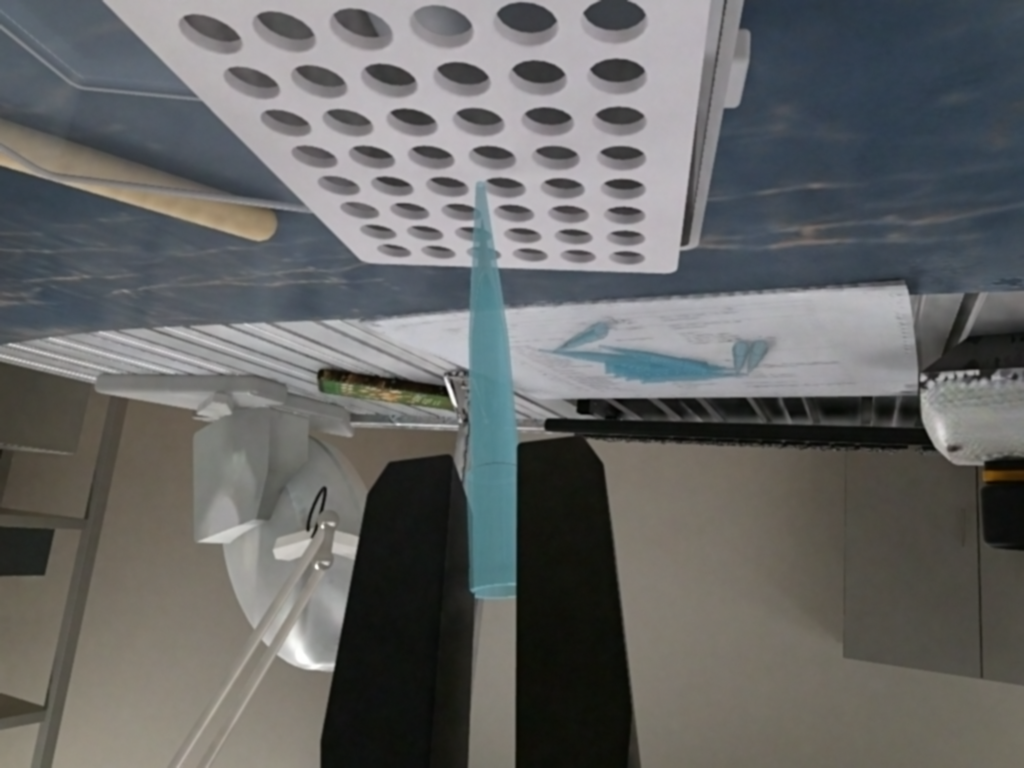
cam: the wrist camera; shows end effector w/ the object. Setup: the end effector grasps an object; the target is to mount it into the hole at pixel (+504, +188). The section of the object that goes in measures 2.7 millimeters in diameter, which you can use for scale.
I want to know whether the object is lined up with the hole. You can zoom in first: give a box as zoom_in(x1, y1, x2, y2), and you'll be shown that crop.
zoom_in(310, 130, 580, 400)
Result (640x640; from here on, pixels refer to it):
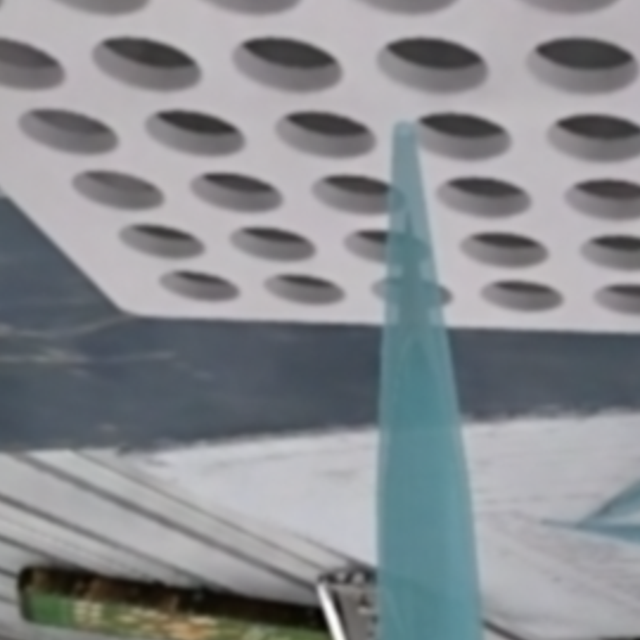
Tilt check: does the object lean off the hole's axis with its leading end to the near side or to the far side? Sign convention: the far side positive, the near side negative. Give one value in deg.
16
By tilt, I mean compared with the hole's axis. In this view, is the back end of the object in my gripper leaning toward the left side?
No
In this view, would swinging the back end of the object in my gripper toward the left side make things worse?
No
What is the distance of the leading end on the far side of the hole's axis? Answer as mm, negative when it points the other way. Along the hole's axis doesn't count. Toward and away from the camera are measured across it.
-4.3
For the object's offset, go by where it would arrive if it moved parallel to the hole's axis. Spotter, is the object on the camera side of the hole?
Yes
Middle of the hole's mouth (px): [460, 138]
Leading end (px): [403, 128]
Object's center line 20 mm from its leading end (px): [415, 354]
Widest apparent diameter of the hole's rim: 102 px
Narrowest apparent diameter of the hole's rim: 47 px
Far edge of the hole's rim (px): [456, 161]
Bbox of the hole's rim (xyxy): [409, 113, 510, 161]
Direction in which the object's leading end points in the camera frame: [-0.06, -0.89, 0.45]
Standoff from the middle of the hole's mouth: 1.9 mm
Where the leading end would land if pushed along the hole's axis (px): [406, 104]
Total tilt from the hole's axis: 18°
